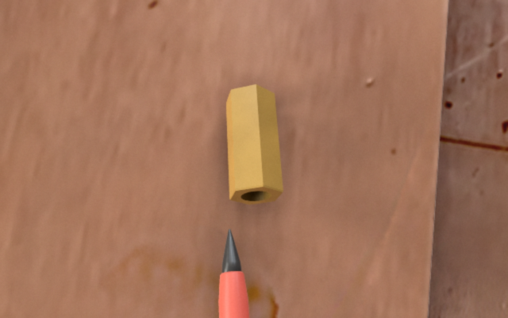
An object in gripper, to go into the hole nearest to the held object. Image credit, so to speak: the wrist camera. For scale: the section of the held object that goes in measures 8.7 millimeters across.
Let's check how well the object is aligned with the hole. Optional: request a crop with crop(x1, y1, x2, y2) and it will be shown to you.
crop(110, 118, 310, 318)
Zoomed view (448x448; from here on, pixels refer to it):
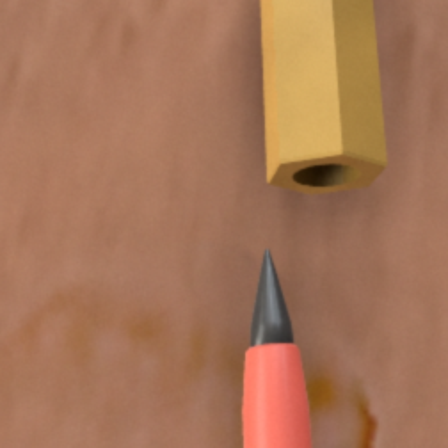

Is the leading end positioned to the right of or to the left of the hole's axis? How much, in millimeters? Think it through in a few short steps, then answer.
Leading end at (266, 249), hole at (326, 175)
Gap along the axis ≈ 9.4 mm
Pushed straight in, it lands at (264, 186)
Its miss has a component of 62.2 px to the left
Scale that way ≈ 6.95 px/mm
Offset = 62.2 / 6.95 = 8.9 mm
So: left, 8.9 mm

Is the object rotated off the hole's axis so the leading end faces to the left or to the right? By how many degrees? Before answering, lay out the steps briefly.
Leading end at (266, 249)
20 mm back along its center line: (275, 396)
If it were straight, that would be at (272, 396)
The difference has a component of 3.1 px to the right
At about 7.51 px/mm, that's 3.1 / 7.51 = 0.4 mm
Its back end leans asin(0.4 / 20) = 1° that way, so its leading end points to the left
So: left, 1°

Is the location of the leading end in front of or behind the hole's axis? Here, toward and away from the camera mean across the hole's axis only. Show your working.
Leading end at (266, 249), hole at (326, 175)
Gap along the axis ≈ 9.4 mm
Pushed straight in, it lands at (264, 186)
Its miss has a component of 7.7 px away from the viewer
Scale that way ≈ 2.22 px/mm
Offset = 7.7 / 2.22 = 3.5 mm
So: behind

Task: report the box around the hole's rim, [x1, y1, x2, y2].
[292, 164, 360, 186]

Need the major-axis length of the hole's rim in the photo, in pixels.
68 px

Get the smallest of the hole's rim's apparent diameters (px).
22 px

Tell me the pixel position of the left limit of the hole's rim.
(292, 177)

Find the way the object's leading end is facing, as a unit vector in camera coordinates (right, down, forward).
[-0.08, -0.92, 0.39]
